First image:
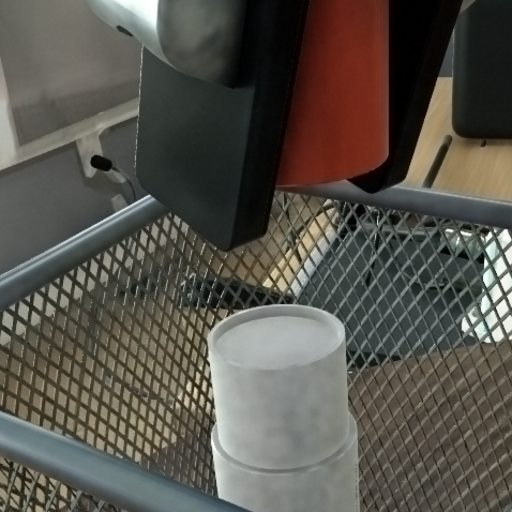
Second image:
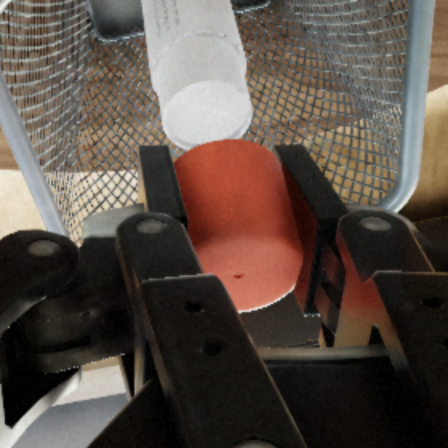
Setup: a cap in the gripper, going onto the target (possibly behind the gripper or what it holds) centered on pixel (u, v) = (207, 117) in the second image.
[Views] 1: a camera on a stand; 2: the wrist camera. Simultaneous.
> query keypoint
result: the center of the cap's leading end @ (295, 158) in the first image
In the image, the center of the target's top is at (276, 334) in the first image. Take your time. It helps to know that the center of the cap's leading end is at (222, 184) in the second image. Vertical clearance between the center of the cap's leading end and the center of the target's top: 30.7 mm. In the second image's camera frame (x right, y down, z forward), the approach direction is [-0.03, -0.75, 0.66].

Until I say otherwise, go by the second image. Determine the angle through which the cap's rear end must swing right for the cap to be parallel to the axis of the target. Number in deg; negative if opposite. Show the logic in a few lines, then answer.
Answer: Leading end at (222, 184)
20 mm back along its center line: (234, 252)
If it were straight, that would be at (236, 253)
The difference has a component of 1.4 px left
At about 4.99 px/mm, that's 1.4 / 4.99 = 0.3 mm
Its rear end leans asin(0.3 / 20) = 1° that way, so its leading end points right
Answer: 1
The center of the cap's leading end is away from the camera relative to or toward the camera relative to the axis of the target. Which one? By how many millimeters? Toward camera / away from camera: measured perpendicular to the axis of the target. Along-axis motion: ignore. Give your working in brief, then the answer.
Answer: The second image: leading end at (222, 184), target at (207, 117)
The first image: leading end at (295, 158), target at (276, 334)
Let g be the gap along the axis, d the offset away from the second image's camera, and s the offset to the right in the second image
s ≈ 0.5 mm
In the second image it looks 15.0 mm out along the axis: 0.64 g + 0.77 d = 15.0
In the first image it looks 4.9 mm across the axis (right is positive): -0.84 d - 0.55 s = 4.9
Solving: g = 30.8 mm, d = -6.2 mm
Answer: toward, 6.2 mm
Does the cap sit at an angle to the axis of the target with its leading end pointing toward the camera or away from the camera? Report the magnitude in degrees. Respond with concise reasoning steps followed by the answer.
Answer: If it were straight, the cap would be seen about 45° from end-on
It's seen about 45° from end-on
Its rear end leans 45 - 45 = 0°
Answer: 0°
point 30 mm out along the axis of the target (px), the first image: (261, 158)
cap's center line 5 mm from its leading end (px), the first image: (293, 123)
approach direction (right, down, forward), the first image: [0.08, 0.88, 0.48]
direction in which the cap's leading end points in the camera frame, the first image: [0.07, 0.88, 0.47]
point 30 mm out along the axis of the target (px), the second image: (223, 201)
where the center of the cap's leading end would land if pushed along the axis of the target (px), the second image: (205, 98)
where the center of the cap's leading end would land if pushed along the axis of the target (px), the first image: (306, 342)
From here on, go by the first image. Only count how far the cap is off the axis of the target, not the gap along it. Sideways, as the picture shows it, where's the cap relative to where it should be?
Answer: Too far right
